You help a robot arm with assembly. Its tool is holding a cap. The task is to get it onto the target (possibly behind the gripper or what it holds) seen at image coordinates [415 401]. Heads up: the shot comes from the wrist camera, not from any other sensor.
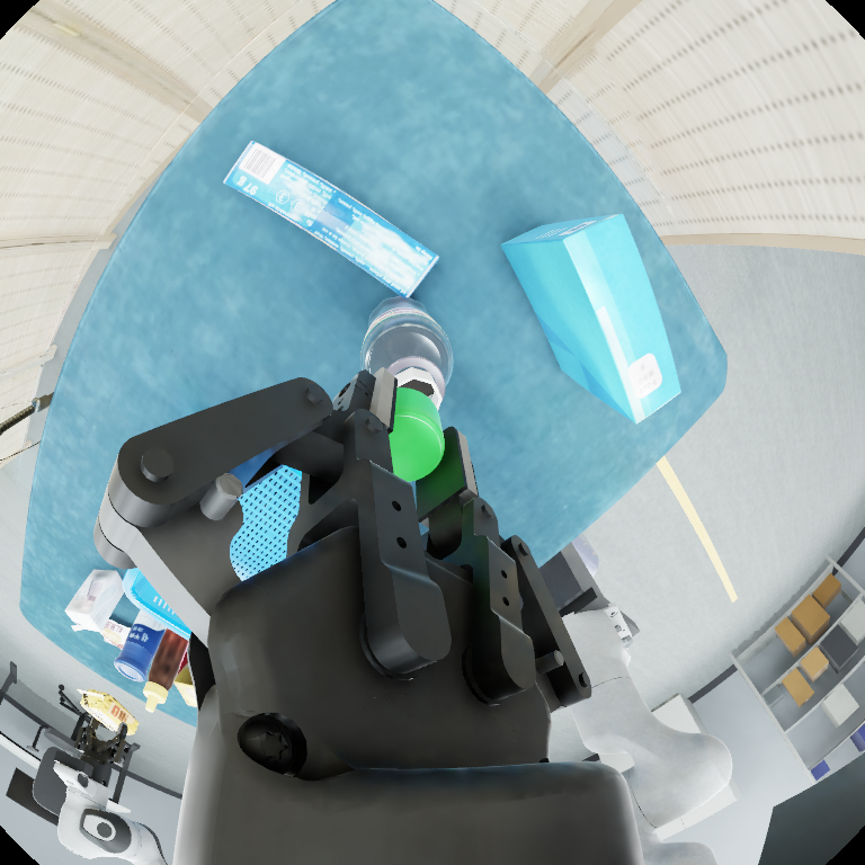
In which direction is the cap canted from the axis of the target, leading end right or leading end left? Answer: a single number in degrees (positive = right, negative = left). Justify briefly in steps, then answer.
Leading end at (400, 423)
10 mm back along its center line: (401, 436)
If it were straight, that would be at (401, 433)
The difference has a component of 1.1 px left
At about 2.71 px/mm, that's 1.1 / 2.71 = 0.4 mm
Its rear end leans asin(0.4 / 10) = 2° that way, so its leading end points right
Answer: 2
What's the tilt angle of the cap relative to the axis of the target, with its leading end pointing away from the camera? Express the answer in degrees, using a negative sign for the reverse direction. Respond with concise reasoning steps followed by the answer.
If it were straight, the cap would be seen about 23° from end-on
It's seen about 29° from end-on
Its rear end leans 29 - 23 = 6° away from the camera, so its leading end points toward the camera
Answer: -6
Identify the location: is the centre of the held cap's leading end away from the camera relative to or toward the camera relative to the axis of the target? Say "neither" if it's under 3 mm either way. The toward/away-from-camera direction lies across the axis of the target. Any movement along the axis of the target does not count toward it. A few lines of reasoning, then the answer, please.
Leading end at (400, 423), target at (415, 401)
Gap along the axis ≈ 34.7 mm
Pushed straight on, it lands at (398, 395)
Its miss has a component of 9.1 px toward the camera
Scale that way ≈ 1.99 px/mm
Offset = 9.1 / 1.99 = 4.6 mm
Answer: Toward
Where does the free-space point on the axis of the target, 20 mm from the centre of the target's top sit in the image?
(419, 417)
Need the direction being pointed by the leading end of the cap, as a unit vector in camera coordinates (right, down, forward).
[-0.08, -0.51, 0.86]
